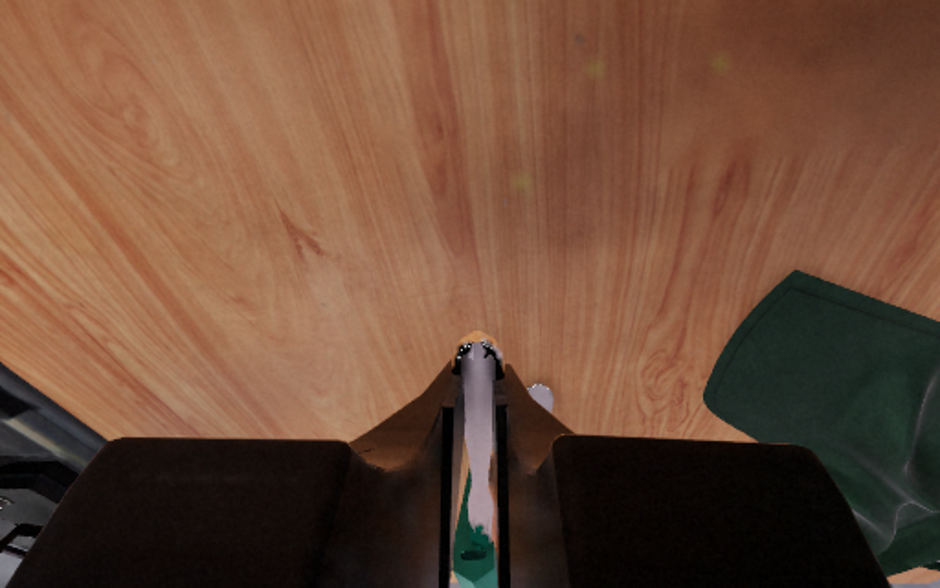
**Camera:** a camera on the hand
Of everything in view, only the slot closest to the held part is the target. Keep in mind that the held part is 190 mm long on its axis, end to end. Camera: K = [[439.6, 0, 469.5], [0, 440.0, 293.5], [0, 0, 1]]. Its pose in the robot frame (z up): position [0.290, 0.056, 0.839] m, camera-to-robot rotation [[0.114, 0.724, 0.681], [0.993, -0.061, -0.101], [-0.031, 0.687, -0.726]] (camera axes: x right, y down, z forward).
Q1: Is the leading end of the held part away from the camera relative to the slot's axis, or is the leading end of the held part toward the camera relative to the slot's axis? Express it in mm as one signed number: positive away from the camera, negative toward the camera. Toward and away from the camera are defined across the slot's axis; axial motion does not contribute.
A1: 0.3
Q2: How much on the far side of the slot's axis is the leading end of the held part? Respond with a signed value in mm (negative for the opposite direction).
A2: 0.3
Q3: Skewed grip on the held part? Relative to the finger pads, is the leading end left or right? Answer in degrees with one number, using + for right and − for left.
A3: 0
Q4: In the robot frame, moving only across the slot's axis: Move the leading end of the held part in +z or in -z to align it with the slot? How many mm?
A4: +z, 2.2 mm
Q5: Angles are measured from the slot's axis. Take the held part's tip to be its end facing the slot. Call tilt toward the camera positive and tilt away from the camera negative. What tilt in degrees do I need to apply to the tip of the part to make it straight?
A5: +4°
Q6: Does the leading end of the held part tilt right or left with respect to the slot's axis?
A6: left
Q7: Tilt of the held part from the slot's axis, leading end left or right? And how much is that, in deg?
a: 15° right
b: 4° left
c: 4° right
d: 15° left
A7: b
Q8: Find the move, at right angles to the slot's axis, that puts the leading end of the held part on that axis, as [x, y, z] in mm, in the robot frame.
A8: [0.0, -4.9, 2.2]
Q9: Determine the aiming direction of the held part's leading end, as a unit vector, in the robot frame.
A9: [0.99, -0.10, -0.03]
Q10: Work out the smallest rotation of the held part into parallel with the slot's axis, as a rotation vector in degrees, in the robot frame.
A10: [0, -2, 5]
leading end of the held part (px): x=481, y=548
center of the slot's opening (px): x=473, y=555
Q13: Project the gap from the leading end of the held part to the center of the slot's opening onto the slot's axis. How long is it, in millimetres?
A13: Unclear at this size: probably 0 to 7 mm. A closer look would settle it.
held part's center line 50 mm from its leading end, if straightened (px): x=471, y=515
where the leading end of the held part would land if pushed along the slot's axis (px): x=481, y=551
